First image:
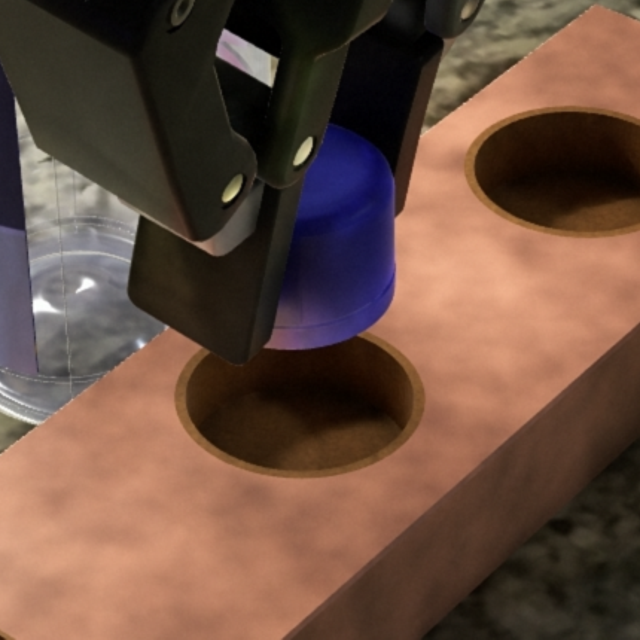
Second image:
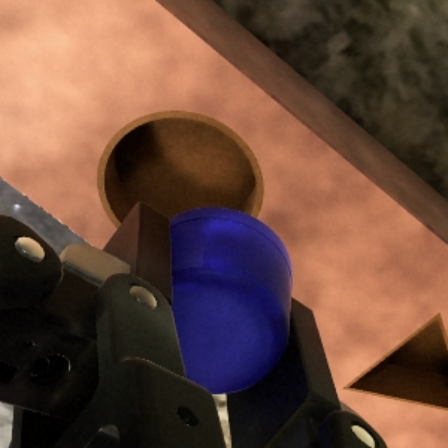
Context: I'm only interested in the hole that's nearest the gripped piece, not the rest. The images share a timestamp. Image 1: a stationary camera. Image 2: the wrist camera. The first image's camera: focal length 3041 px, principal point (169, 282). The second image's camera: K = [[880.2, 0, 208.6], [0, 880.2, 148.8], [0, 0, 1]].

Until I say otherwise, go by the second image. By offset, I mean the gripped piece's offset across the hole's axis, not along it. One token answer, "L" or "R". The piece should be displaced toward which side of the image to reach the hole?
L
